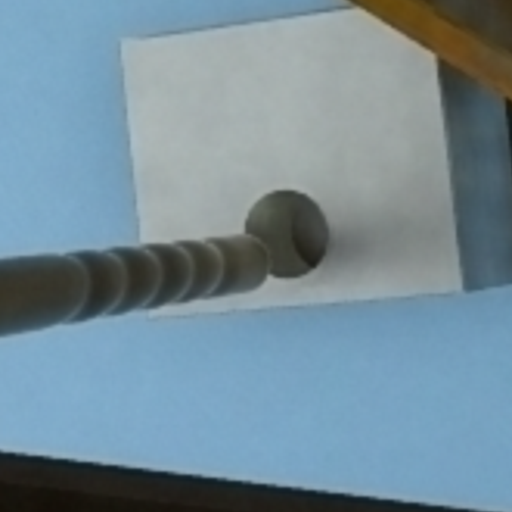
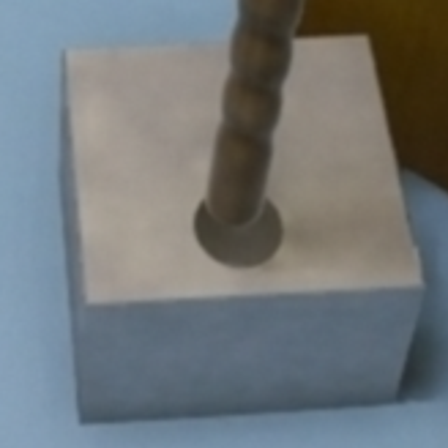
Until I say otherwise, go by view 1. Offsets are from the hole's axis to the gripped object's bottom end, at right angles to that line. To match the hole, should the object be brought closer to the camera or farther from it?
Closer
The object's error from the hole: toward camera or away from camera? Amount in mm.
Away from camera, 2 mm.
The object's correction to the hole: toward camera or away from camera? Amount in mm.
Toward camera, 2 mm.
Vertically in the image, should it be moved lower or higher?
Higher
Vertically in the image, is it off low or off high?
Low
